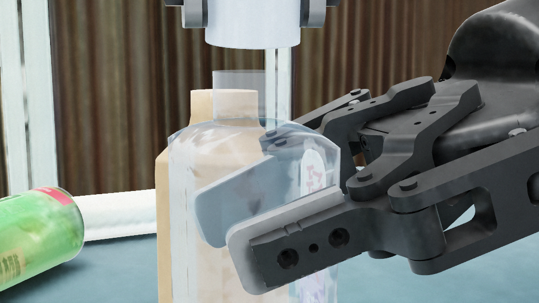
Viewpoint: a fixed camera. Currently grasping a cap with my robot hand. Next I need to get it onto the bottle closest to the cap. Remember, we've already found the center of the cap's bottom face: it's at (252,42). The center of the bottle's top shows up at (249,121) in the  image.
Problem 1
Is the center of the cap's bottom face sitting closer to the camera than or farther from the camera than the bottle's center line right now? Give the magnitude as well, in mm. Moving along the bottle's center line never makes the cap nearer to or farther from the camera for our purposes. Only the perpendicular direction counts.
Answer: Can't tell exactly from this view: probably between 15.0 mm closer and 3.0 mm closer. A closer look or another angle would help.
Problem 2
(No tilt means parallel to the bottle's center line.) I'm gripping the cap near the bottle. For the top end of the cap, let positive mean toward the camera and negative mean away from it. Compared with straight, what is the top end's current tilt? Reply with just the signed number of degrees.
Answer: 9
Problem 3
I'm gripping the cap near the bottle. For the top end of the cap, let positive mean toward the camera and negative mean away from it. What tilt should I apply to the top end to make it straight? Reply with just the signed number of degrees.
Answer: -9
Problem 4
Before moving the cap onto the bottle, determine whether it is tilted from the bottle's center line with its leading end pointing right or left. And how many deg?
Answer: Left, 1°
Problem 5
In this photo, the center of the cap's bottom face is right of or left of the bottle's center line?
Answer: Right
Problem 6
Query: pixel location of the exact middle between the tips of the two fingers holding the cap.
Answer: (251,3)
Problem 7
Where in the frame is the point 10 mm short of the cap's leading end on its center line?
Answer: (253,9)
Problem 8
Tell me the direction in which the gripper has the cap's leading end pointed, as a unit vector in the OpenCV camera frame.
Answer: [-0.02, 0.95, 0.31]
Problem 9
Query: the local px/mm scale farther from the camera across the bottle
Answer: 0.4
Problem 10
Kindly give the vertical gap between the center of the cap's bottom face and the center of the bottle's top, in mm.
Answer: 25.7 mm
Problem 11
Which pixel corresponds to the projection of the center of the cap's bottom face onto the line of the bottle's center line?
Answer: (248,42)
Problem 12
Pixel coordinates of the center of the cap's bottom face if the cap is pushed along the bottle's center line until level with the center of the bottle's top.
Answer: (253,124)
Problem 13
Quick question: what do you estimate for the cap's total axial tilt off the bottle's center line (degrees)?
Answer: 9°
